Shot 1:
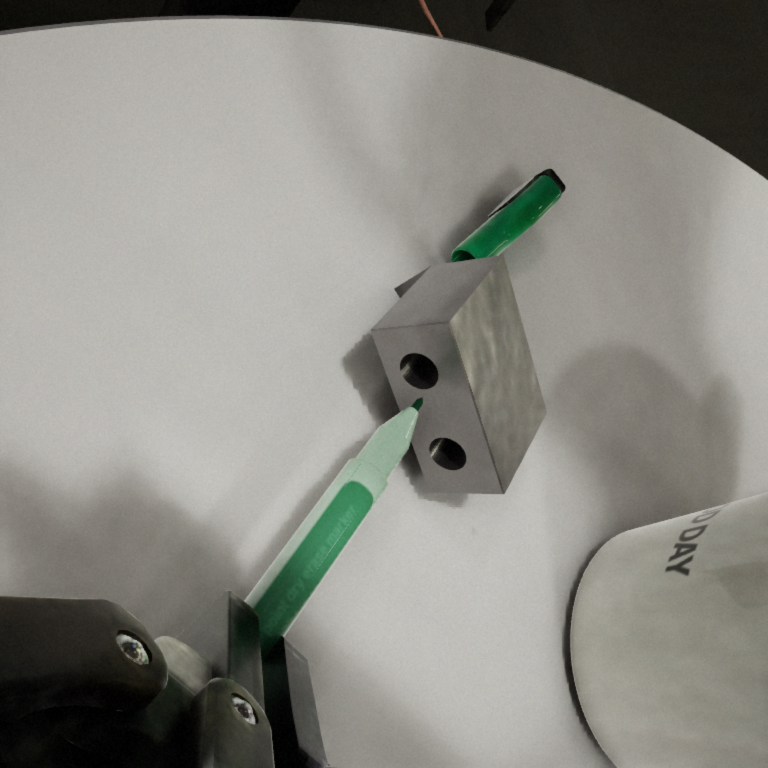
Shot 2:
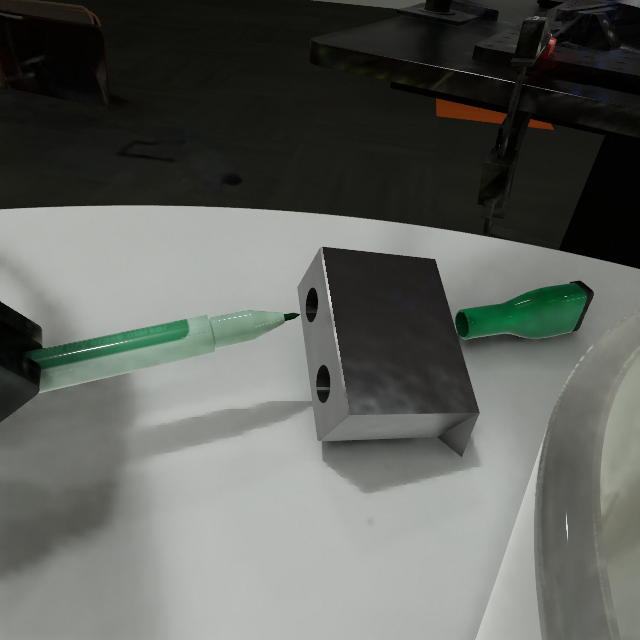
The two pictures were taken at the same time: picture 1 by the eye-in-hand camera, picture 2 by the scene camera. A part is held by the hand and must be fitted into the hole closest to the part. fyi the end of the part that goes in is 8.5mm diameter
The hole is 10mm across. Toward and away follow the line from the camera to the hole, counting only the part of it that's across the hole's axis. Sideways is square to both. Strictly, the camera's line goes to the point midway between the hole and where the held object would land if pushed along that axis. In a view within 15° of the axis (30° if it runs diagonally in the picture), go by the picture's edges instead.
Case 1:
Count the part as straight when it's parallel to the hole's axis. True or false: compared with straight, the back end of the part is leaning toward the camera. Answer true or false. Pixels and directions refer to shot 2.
false

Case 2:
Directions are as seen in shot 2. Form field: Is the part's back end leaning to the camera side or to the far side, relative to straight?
The back end leans 4° to the far side.

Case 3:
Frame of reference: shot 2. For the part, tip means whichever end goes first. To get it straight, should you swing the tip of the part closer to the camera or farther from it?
farther

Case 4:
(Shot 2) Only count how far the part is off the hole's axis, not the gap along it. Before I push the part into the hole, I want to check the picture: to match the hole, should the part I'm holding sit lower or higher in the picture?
higher

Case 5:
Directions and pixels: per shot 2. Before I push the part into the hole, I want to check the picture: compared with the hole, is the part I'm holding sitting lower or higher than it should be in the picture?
lower

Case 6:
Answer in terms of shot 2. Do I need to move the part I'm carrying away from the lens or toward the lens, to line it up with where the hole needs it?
I need to move it away from the lens.

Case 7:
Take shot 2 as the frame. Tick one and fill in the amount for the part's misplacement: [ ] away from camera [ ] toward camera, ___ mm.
Toward camera, 4 mm

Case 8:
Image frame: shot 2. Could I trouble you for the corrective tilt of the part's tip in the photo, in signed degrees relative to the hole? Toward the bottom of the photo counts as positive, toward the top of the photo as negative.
+15°

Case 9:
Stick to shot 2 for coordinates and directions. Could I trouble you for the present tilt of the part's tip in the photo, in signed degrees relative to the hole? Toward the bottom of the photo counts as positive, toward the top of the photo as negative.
-15°
